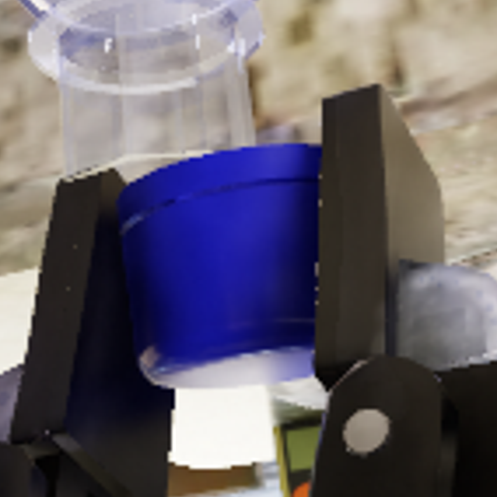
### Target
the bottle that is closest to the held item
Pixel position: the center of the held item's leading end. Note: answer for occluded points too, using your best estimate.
(243, 188)
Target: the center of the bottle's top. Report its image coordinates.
(161, 188)
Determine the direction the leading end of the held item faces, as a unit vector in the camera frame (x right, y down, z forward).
[-0.14, -0.92, 0.35]
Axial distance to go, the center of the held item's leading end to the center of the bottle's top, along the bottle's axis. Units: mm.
3 mm
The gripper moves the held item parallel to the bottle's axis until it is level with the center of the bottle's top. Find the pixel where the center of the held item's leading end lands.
(240, 162)
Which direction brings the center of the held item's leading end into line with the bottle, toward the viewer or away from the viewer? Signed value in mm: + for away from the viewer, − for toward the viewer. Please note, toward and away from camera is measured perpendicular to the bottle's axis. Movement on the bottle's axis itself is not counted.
6
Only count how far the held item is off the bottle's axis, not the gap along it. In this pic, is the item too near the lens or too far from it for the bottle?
Too near
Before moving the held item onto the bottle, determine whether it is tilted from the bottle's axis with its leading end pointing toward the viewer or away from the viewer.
toward
